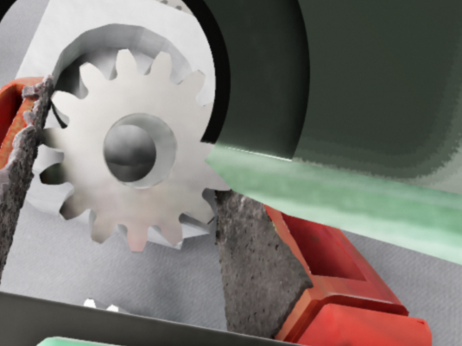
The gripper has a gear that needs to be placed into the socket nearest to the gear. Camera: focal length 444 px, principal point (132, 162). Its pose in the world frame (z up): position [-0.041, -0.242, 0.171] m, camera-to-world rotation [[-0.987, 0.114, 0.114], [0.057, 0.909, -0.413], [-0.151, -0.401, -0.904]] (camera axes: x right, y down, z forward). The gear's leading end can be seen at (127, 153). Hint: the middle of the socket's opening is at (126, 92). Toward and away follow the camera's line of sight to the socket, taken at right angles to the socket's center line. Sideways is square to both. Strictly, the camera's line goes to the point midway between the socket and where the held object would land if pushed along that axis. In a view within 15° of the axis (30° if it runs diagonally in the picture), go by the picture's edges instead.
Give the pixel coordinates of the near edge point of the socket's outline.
(92, 157)

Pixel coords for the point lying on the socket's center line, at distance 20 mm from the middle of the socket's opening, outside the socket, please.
(138, 61)

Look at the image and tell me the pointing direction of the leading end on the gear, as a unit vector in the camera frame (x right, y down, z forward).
[-0.12, 0.00, 0.99]

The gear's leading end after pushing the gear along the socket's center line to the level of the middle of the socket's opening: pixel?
(123, 160)

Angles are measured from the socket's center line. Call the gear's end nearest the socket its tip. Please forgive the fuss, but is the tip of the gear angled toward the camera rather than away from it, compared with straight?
No

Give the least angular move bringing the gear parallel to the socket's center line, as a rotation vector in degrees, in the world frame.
[12, -3, 4]

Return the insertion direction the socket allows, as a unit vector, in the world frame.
[0.30, -0.21, -0.93]

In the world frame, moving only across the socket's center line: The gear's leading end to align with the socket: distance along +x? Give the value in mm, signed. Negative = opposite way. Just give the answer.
-2

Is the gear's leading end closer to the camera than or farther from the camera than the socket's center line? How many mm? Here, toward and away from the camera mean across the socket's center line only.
Closer, 19 mm

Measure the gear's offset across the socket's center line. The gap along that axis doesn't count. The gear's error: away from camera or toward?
Toward the camera.

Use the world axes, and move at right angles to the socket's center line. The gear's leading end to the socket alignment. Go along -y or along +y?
-y
